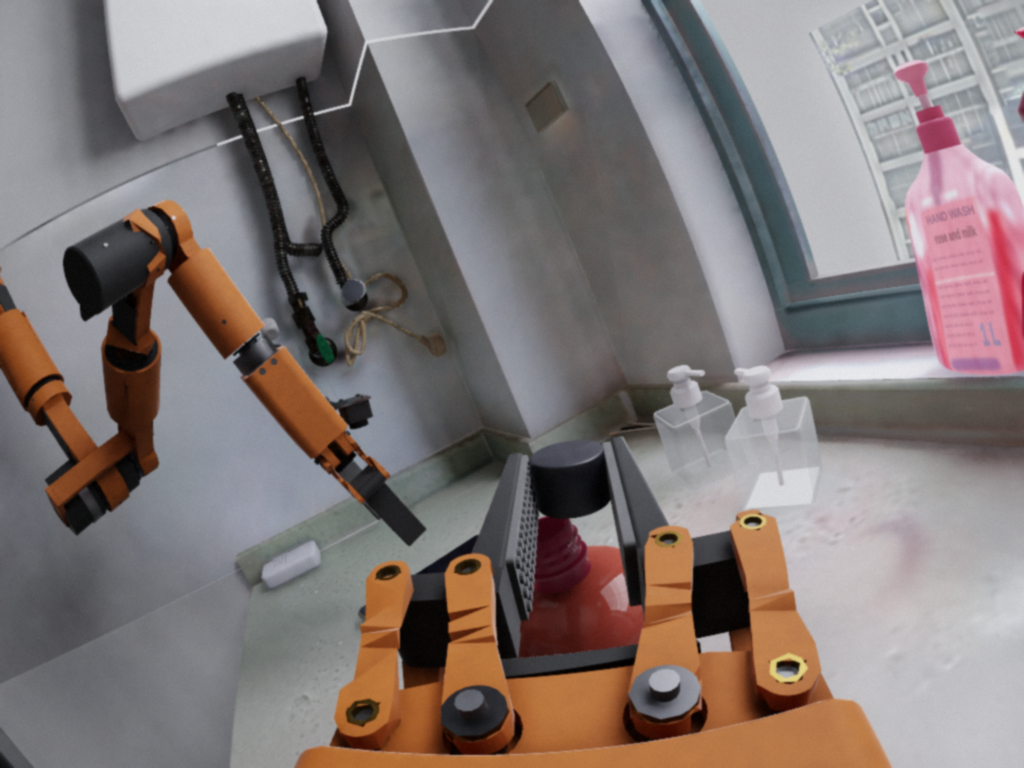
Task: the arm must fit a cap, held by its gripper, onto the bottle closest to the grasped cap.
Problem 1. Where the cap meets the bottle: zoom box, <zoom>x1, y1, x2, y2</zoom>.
<zoom>500, 400, 740, 640</zoom>
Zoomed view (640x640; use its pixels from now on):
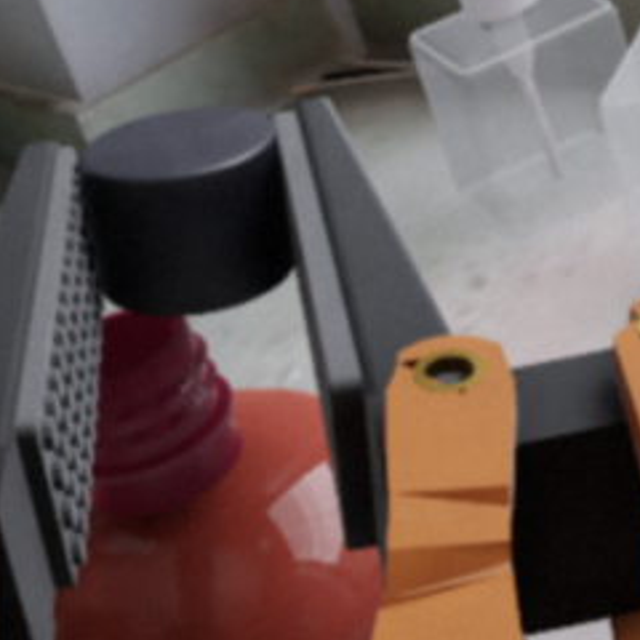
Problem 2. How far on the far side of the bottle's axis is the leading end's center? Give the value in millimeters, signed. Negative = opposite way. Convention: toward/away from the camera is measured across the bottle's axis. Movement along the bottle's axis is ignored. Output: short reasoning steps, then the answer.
Leading end at (198, 271), bottle at (112, 346)
Gap along the axis ≈ 9.1 mm
Pushed straight on, it lands at (222, 329)
Its miss has a component of 26.8 px to the near side
Scale that way ≈ 3.23 px/mm
Offset = 26.8 / 3.23 = 8.3 mm
Answer: -8.3
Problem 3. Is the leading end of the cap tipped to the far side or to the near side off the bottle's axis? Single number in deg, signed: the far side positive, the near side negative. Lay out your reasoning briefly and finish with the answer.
If it were straight, the cap would be seen about 66° from end-on
It's seen about 65° from end-on
Its top leans 66 - 65 = 1° to the near side, so its leading end points to the far side
Answer: +1
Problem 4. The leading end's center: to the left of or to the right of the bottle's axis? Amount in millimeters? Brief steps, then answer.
Leading end at (198, 271), bottle at (112, 346)
Gap along the axis ≈ 9.1 mm
Pushed straight on, it lands at (222, 329)
Its miss has a component of 108.2 px right
Scale that way ≈ 7.39 px/mm
Offset = 108.2 / 7.39 = 14.6 mm
Answer: 14.6 mm right
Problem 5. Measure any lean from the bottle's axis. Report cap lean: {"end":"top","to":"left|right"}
{"end":"top","to":"right"}
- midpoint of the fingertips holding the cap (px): (188, 202)
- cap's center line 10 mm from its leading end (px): (187, 201)
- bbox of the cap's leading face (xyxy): [100, 230, 297, 318]
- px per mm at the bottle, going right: 7.2
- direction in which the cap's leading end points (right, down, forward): [0.19, 0.97, 0.18]
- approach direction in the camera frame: [0.38, 0.91, 0.16]
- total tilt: 12°
